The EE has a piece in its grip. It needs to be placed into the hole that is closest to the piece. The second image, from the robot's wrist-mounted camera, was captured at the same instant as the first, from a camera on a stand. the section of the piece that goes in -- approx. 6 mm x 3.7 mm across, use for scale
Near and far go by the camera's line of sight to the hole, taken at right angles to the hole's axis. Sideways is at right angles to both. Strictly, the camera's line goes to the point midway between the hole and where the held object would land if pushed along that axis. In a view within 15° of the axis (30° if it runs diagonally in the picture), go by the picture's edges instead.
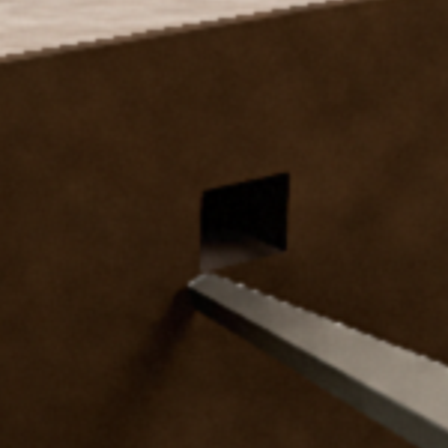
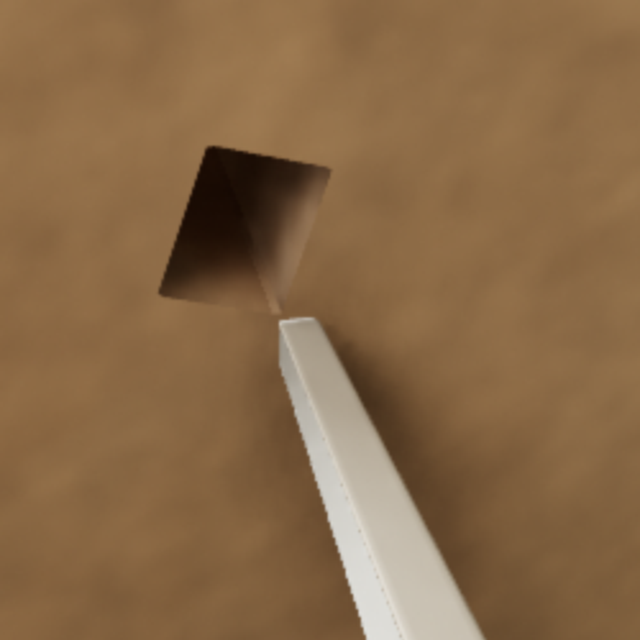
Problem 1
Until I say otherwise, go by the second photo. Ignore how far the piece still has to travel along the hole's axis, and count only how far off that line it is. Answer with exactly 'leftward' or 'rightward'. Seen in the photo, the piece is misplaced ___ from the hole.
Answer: rightward
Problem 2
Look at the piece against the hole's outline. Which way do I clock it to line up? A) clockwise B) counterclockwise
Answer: A
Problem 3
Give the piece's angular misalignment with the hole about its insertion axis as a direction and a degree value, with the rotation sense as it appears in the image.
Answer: anticlockwise 17 deg
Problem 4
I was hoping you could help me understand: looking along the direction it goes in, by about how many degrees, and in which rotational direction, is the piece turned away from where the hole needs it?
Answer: 17° counterclockwise
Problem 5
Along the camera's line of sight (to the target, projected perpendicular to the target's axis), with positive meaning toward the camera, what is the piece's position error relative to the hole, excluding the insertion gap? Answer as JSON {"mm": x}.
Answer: {"mm": -8}
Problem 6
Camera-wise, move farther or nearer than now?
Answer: Nearer
